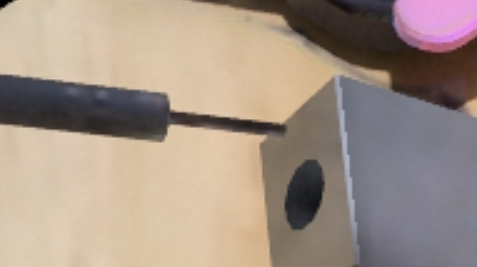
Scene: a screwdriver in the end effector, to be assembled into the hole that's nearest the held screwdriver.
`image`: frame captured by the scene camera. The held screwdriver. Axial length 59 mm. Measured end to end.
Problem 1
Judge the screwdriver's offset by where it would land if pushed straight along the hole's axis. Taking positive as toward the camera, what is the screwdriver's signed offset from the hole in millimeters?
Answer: -6.0 mm
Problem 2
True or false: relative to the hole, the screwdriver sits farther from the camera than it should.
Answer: True
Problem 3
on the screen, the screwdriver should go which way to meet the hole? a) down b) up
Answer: a
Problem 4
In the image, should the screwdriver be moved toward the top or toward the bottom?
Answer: Bottom
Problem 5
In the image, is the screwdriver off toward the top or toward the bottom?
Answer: Top
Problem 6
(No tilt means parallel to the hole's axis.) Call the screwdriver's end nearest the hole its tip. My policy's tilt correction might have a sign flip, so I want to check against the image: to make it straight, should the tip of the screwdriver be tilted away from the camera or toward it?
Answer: The tip should be tilted away from the camera.
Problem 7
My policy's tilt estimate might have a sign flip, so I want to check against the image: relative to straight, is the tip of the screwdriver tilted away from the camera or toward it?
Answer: The tip is tilted toward the camera.
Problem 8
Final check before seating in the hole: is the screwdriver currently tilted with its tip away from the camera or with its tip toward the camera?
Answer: It is tilted with its tip 11° toward the camera.
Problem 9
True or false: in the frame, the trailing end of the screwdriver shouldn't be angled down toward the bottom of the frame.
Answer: True
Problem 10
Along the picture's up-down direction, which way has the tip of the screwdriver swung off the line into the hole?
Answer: Upward
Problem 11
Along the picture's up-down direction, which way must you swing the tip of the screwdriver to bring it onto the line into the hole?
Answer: Downward
